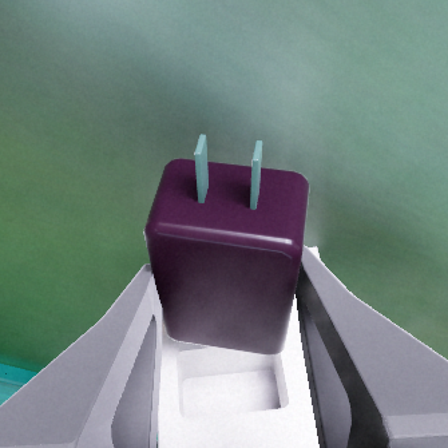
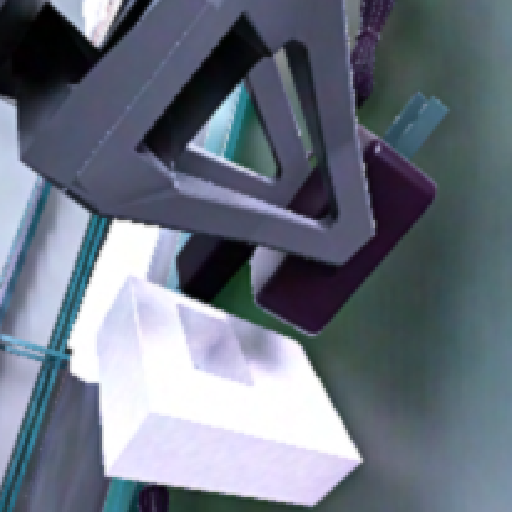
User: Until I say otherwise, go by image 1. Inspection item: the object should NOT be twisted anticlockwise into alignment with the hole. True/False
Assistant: False

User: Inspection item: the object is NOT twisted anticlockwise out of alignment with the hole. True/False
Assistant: True

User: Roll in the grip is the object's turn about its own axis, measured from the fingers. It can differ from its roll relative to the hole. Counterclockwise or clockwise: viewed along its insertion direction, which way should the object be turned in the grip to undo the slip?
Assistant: It should be turned counterclockwise in the grip.

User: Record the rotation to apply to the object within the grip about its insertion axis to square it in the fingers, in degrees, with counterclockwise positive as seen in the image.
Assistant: +12°

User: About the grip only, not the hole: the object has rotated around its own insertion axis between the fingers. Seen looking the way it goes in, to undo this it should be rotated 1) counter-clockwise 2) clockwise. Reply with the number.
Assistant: 1

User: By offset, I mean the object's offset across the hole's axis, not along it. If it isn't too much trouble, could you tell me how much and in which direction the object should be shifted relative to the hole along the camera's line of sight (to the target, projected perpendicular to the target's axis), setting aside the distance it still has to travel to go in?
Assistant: 10.5 mm toward the camera

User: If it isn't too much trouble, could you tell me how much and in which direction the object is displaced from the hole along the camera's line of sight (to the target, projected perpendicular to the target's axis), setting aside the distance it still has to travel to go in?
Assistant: 10.5 mm away from the camera

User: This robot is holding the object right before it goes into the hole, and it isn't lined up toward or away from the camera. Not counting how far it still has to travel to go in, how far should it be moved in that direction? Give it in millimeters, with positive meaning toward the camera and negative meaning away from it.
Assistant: +10.5 mm
